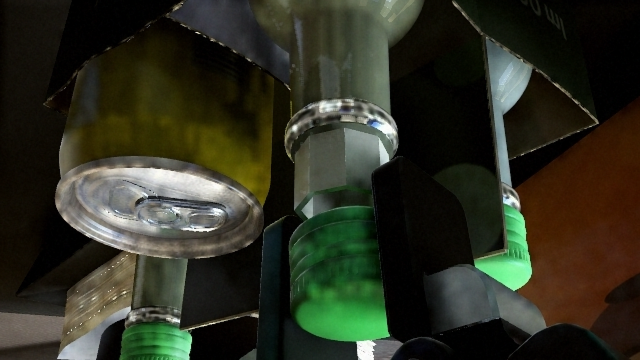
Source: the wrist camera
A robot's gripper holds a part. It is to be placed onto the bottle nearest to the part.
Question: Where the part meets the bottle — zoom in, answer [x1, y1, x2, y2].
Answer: [230, 130, 460, 360]
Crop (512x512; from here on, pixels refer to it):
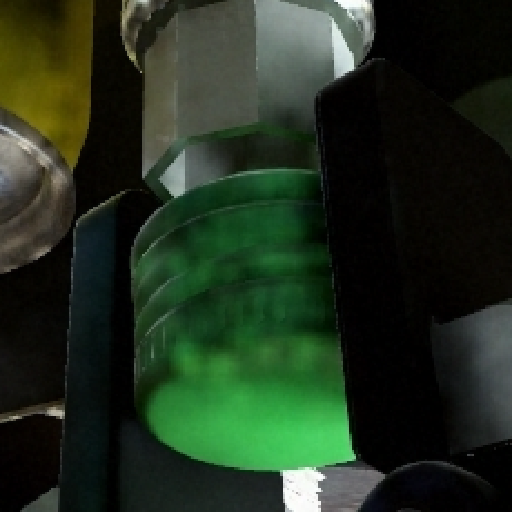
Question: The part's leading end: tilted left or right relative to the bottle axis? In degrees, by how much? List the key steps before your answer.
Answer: Leading end at (273, 240)
10 mm back along its center line: (279, 338)
If it were straight, that would be at (277, 343)
The difference has a component of 2.3 px right
At about 11.51 px/mm, that's 2.3 / 11.51 = 0.2 mm
Its back end leans asin(0.2 / 10) = 1° that way, so its leading end points left
Answer: 1 degree left
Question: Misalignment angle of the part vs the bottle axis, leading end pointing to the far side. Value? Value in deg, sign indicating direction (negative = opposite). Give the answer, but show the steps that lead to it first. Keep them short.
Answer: Leading end at (273, 240)
10 mm back along its center line: (279, 338)
If it were straight, that would be at (277, 343)
The difference has a component of 4.9 px to the near side
At about 4.48 px/mm, that's 4.9 / 4.48 = 1.1 mm
Its back end leans asin(1.1 / 10) = 6° that way, so its leading end points to the far side
Answer: 6
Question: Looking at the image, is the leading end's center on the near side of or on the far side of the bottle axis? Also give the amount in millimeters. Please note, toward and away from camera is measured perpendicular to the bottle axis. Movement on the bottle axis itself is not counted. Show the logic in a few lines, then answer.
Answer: Leading end at (273, 240), bottle at (254, 180)
Gap along the axis ≈ 7.2 mm
Pushed straight on, it lands at (270, 171)
Its miss has a component of 8.0 px to the near side
Scale that way ≈ 5.17 px/mm
Offset = 8.0 / 5.17 = 1.5 mm
Answer: 1.5 mm to the near side
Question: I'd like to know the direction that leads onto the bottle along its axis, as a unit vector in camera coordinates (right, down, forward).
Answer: [-0.01, -0.85, 0.52]
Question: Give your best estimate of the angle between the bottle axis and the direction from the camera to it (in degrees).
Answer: 61
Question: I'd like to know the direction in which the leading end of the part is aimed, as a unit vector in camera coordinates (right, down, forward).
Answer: [-0.02, -0.79, 0.61]
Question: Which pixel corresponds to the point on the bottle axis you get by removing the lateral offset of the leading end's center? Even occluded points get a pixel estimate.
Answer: (256, 248)
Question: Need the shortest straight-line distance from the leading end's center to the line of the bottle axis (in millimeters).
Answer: 2.2
